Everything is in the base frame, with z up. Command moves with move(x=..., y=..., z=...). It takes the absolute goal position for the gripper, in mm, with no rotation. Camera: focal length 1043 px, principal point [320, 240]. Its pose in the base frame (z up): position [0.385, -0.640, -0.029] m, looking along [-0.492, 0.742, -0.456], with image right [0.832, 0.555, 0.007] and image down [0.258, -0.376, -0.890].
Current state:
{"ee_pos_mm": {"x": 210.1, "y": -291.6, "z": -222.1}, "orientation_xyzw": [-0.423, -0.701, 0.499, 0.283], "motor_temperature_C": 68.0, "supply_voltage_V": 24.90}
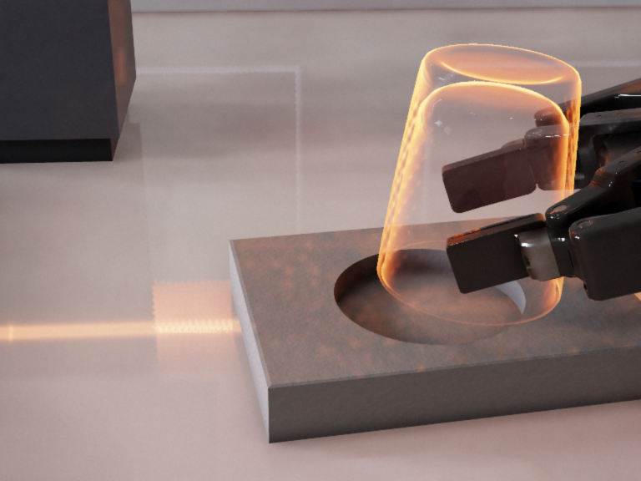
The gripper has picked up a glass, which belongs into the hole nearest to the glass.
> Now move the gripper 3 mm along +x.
move(x=213.1, y=-291.6, z=-222.1)
